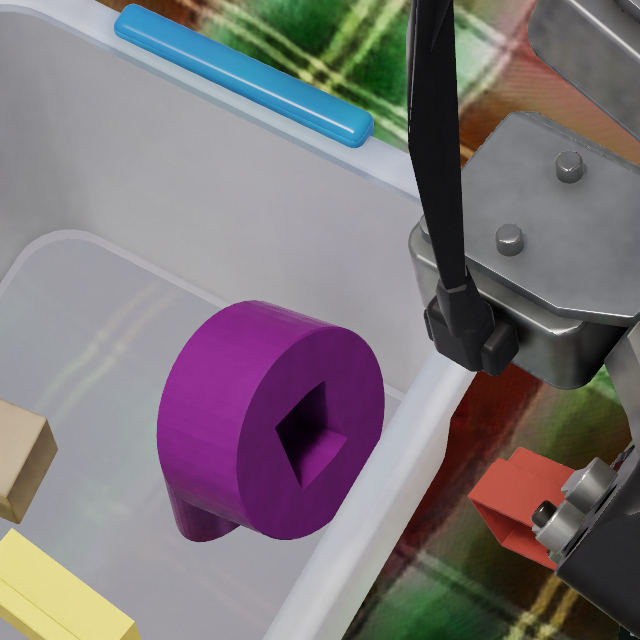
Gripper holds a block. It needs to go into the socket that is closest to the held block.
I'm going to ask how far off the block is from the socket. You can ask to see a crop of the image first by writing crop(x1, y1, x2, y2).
crop(180, 220, 550, 590)
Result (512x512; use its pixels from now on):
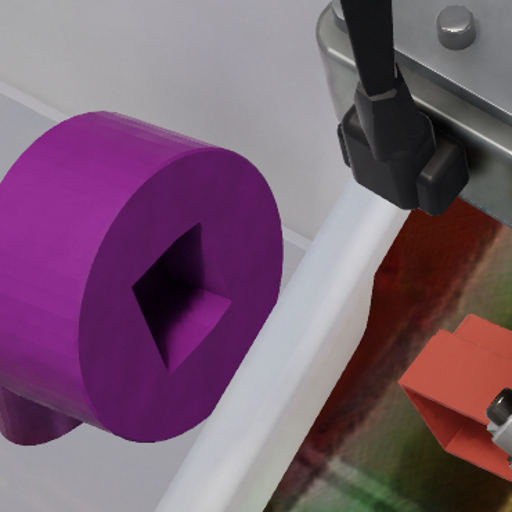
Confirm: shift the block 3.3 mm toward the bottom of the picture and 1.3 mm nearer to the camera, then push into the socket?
Not yet. Swing the block's tail end 3° toward the top of the picture and 3° further from the camera, pivoting on its leading end. Twist it 11° clockwise, as seen from its tail end. Then make that move, and slide it straight in.
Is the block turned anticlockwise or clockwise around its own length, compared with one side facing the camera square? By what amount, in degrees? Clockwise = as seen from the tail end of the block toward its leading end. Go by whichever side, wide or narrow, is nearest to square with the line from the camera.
clockwise, 21°
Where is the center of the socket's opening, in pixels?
(183, 296)
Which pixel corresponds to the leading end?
(450, 377)
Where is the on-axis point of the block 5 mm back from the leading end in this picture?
(470, 386)
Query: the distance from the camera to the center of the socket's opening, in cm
70.3 cm
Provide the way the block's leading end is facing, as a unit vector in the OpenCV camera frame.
[-0.68, -0.29, 0.68]
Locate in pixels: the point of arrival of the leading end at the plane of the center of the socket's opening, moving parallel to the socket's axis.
(193, 282)
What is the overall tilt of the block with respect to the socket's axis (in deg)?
5°
